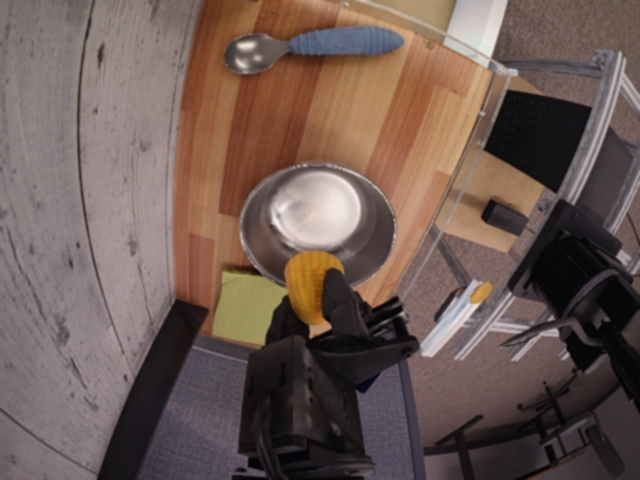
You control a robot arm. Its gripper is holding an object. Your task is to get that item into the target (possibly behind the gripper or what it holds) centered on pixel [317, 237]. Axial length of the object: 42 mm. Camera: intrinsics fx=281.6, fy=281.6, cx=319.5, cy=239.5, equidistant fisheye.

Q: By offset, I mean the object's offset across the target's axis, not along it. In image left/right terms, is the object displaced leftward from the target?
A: Yes
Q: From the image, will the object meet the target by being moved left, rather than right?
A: No
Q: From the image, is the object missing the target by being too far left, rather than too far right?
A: Yes
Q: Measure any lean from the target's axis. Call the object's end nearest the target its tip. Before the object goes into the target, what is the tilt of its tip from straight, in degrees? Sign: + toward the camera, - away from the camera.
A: +3°
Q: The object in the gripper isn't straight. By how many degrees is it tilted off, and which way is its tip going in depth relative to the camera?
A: 3°, tip toward the camera
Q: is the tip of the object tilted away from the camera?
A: no
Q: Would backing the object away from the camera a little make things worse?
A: Yes
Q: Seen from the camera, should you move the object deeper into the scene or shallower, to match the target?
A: Shallower
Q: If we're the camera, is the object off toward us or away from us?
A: away from us
